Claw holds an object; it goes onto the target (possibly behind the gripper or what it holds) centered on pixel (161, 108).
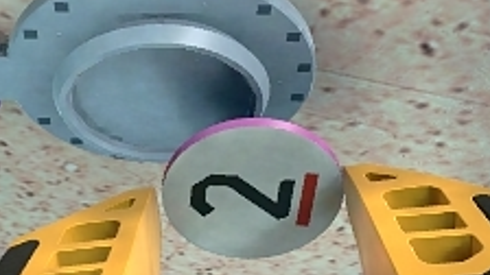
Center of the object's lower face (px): (251, 186)
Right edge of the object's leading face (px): (341, 184)
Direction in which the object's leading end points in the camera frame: [0.01, -0.58, 0.81]
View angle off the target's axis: 54.3 deg
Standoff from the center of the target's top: 16.5 mm
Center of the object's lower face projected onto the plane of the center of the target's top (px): (247, 125)
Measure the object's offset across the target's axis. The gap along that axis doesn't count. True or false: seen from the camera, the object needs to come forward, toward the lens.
True
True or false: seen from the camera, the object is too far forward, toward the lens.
False
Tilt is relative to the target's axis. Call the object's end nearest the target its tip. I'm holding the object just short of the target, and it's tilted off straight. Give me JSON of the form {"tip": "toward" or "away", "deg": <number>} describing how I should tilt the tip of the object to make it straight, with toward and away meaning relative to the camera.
{"tip": "toward", "deg": 16.4}
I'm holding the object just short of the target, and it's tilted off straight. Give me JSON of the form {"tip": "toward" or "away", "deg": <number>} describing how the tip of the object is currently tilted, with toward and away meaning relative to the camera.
{"tip": "away", "deg": 16.4}
